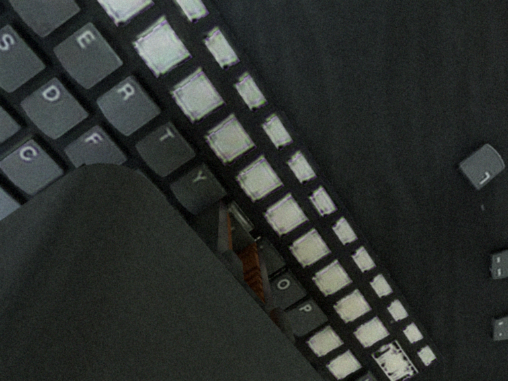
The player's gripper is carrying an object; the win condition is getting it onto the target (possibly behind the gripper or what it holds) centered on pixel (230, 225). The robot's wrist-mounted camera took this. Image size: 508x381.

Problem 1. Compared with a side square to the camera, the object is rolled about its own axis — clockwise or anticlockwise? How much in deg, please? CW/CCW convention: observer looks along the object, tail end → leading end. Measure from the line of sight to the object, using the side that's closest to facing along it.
33° anticlockwise

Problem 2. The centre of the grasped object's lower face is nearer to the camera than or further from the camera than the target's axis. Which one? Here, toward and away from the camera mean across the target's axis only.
Further

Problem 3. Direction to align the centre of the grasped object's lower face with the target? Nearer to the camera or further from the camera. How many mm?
2.9 mm nearer

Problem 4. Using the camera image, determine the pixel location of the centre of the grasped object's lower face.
[226, 236]

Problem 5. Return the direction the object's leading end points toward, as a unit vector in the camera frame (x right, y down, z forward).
[-0.07, -0.46, 0.89]

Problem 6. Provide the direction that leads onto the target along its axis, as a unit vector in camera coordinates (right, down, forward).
[-0.19, -0.44, 0.88]

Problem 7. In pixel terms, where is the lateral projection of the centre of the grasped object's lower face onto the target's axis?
[231, 228]
